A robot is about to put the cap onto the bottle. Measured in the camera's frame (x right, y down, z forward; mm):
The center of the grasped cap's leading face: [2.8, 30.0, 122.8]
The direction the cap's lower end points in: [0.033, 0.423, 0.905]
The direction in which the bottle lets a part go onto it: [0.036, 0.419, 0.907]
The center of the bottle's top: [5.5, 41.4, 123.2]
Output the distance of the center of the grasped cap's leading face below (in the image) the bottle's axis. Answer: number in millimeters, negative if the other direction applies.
-10.2

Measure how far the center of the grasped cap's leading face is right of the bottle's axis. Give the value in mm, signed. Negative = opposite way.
-2.5

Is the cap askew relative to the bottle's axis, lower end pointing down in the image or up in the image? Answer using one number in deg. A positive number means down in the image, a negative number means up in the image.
0

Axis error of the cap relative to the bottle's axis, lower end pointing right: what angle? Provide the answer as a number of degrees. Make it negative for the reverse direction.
0
